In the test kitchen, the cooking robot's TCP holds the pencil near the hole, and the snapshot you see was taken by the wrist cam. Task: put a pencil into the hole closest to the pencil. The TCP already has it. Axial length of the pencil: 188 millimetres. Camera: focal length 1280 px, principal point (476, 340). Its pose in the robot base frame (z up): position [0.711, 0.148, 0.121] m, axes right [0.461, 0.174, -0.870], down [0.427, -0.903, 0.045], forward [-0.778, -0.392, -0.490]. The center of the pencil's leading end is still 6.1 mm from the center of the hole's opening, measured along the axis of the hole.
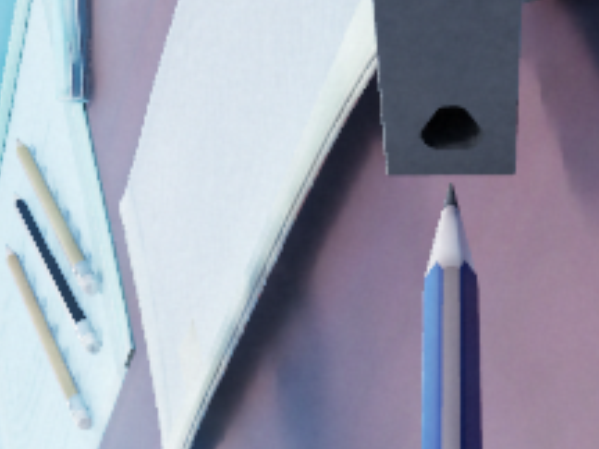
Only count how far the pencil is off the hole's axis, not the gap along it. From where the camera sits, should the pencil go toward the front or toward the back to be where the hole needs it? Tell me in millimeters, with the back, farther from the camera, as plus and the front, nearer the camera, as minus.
-4.7 mm

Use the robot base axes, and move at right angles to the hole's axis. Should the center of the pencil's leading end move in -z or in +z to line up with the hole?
+z

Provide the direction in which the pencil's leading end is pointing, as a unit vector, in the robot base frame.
[-0.85, 0.39, -0.35]

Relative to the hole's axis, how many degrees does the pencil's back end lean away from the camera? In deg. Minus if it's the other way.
-8

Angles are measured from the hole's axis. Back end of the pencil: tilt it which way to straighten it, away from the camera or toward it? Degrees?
Away from the camera, 8°

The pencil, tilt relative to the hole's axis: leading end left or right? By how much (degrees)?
0 degrees

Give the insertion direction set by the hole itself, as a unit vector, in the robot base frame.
[-0.80, 0.52, -0.31]

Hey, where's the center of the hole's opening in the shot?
(452, 130)

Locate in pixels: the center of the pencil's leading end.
(450, 184)

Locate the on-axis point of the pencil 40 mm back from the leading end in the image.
(451, 399)

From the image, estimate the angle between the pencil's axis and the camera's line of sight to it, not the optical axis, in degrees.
40 degrees

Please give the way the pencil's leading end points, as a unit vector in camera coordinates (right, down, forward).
[-0.02, -0.73, 0.68]

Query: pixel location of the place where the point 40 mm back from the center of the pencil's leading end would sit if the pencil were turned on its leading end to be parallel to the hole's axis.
(449, 426)

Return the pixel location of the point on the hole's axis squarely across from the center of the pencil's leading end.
(451, 162)

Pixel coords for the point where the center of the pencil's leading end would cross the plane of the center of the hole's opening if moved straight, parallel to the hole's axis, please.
(451, 152)
